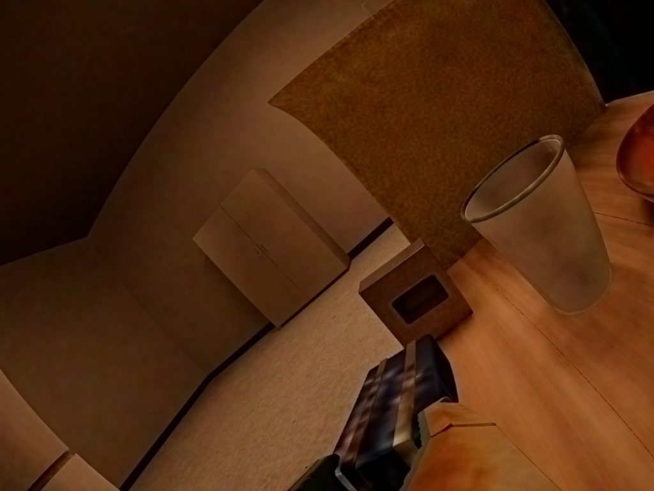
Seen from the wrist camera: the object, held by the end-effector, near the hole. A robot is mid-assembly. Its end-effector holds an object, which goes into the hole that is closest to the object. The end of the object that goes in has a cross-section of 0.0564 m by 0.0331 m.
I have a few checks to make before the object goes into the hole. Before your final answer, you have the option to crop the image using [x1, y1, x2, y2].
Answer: [260, 141, 610, 491]
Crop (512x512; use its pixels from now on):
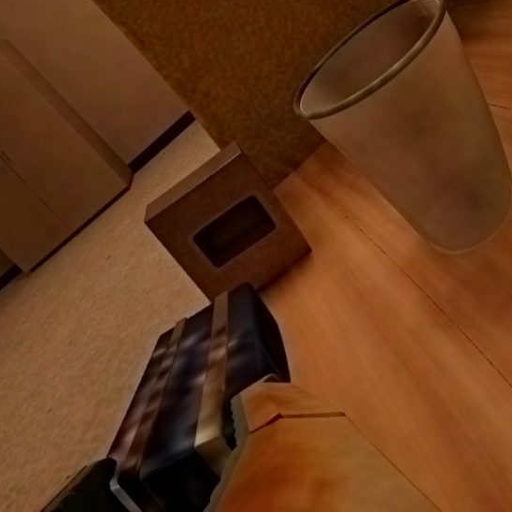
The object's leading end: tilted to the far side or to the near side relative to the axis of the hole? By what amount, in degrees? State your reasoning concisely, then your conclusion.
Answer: Leading end at (218, 330)
50 mm back along its center line: (214, 369)
If it were straight, that would be at (223, 395)
The difference has a component of 23.4 px to the near side
At about 1.69 px/mm, that's 23.4 / 1.69 = 13.8 mm
Its tail end leans asin(13.8 / 50) = 16° that way, so its leading end points to the far side
Final answer: 16° to the far side
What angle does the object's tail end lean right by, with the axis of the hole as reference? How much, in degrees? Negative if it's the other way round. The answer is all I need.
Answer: -2
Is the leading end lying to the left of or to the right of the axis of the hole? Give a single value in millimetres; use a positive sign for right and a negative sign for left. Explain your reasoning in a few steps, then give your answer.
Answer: Leading end at (218, 330), hole at (234, 232)
Gap along the axis ≈ 138.7 mm
Pushed straight in, it lands at (206, 227)
Its miss has a component of 26.5 px left
Scale that way ≈ 1.28 px/mm
Offset = 26.5 / 1.28 = 20.7 mm
Final answer: -20.7
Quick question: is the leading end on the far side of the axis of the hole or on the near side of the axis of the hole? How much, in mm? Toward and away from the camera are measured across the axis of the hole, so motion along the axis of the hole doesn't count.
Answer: 8.9 mm to the near side
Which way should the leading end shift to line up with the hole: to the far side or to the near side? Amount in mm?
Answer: 8.9 mm to the far side
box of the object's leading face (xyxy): [157, 277, 279, 379]
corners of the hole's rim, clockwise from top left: (190, 236), (252, 192), (277, 227), (216, 269)
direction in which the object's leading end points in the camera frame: [0.26, 0.02, 0.97]
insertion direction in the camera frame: [0.16, -0.25, 0.96]
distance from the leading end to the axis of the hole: 22.6 mm
